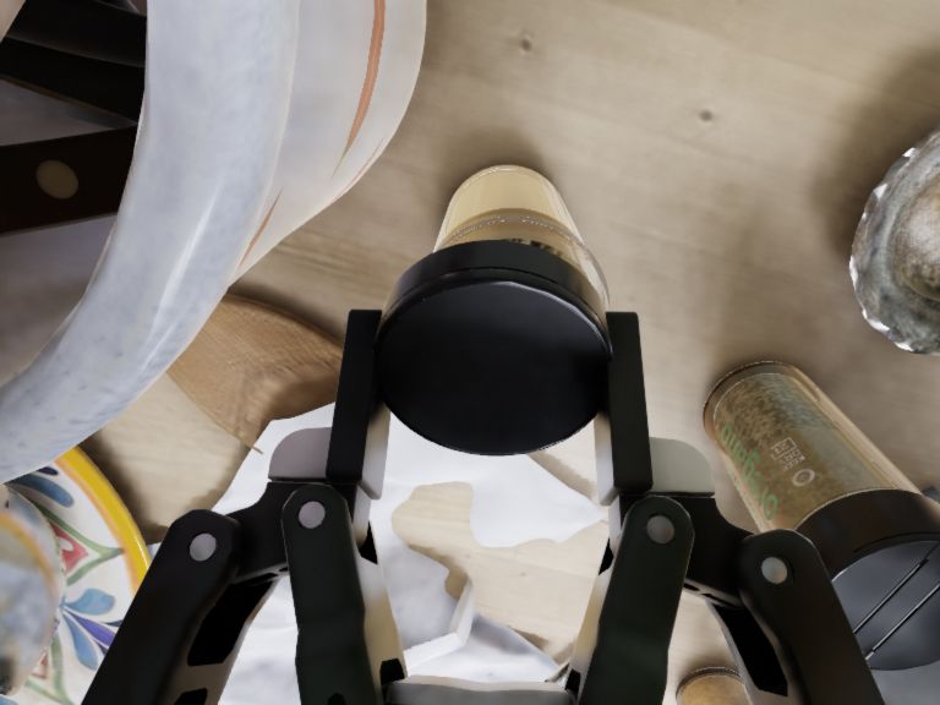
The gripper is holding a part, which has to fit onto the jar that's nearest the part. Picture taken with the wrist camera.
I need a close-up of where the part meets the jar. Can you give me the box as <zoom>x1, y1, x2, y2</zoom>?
<zoom>340, 90, 710, 460</zoom>
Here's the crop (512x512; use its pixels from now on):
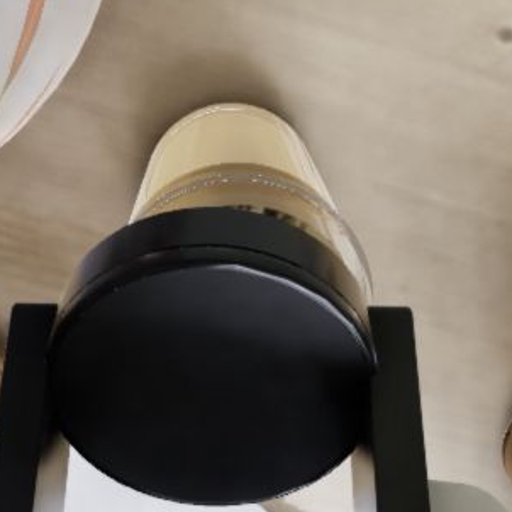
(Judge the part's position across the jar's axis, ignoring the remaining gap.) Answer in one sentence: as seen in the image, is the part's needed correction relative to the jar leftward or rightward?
Its needed correction is rightward.
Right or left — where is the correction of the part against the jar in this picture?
Right
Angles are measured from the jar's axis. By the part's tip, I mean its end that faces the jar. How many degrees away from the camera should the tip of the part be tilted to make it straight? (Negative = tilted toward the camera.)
15°
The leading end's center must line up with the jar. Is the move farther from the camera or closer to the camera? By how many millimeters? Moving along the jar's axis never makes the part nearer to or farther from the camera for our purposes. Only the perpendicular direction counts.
Farther, 0.3 mm
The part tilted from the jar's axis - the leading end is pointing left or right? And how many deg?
Right, 2°
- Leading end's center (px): [212, 344]
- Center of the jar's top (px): [238, 325]
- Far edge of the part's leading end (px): [217, 453]
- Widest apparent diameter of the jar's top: 270 px
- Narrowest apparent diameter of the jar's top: 245 px
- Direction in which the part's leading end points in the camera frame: [0.07, -0.65, 0.76]
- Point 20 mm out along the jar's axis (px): [241, 376]
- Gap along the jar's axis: 8.6 mm
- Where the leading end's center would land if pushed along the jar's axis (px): [212, 324]
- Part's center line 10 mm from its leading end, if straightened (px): [212, 371]
